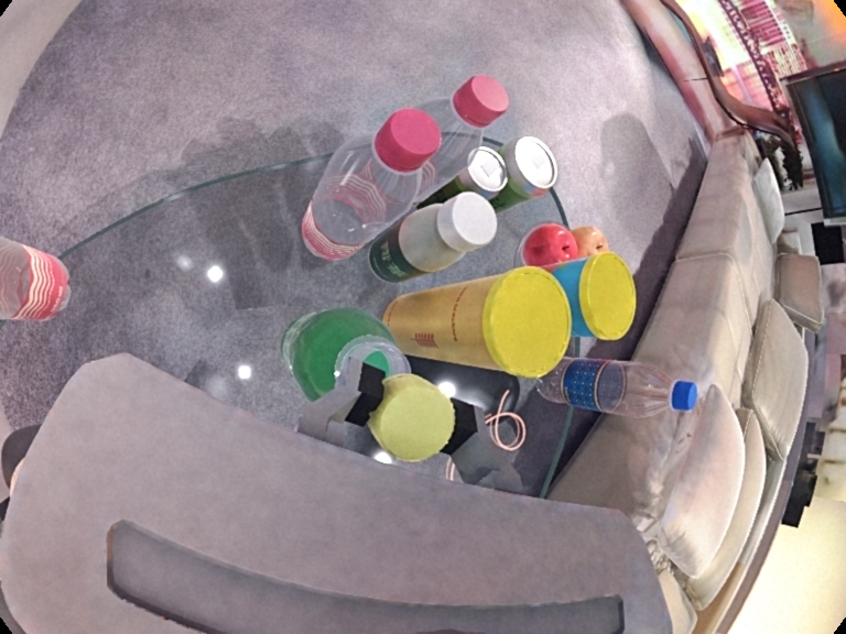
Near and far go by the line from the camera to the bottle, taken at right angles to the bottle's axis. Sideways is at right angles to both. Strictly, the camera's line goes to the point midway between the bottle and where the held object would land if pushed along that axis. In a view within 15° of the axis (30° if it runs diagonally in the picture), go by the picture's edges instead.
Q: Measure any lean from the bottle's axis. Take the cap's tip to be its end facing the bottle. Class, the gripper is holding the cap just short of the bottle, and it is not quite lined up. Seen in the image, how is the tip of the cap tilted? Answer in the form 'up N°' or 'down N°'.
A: up 5°
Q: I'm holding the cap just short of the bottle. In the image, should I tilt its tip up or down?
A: Down
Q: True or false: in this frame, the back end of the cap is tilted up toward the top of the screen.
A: False
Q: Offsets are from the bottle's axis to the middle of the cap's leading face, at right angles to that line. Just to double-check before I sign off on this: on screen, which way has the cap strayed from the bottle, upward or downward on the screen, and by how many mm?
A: Downward, 9.2 mm
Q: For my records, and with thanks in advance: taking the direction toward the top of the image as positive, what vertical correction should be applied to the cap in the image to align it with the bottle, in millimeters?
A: +9.2 mm
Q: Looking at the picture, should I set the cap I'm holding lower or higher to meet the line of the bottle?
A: higher
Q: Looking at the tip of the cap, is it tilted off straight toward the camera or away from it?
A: Away
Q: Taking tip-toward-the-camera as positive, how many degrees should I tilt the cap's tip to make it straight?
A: 6 degrees
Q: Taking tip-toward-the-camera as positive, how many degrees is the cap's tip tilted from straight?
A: -6 degrees
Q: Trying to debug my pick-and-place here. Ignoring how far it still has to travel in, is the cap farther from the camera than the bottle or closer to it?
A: Farther
